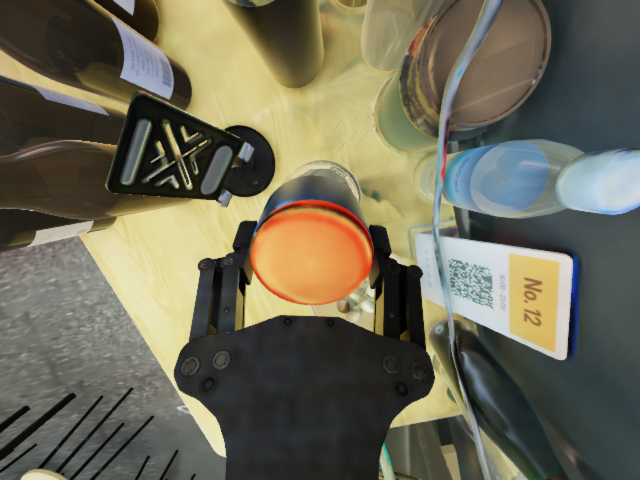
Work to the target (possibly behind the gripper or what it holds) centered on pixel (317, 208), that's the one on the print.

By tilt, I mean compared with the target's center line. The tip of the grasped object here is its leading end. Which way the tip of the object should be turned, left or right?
It should be turned to the right.

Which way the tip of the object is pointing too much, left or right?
It points too much to the left.

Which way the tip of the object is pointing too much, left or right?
It points too much to the left.

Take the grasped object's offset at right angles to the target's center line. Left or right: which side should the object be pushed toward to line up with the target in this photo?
right

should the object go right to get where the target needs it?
yes

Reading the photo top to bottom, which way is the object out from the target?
Toward the bottom

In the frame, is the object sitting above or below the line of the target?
Below

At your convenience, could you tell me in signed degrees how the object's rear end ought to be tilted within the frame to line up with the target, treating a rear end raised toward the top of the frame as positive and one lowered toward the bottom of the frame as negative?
+15°

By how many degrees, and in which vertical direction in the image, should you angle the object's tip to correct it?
15° down

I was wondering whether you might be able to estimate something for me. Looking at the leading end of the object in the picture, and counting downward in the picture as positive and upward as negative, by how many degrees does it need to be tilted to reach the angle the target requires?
+15°
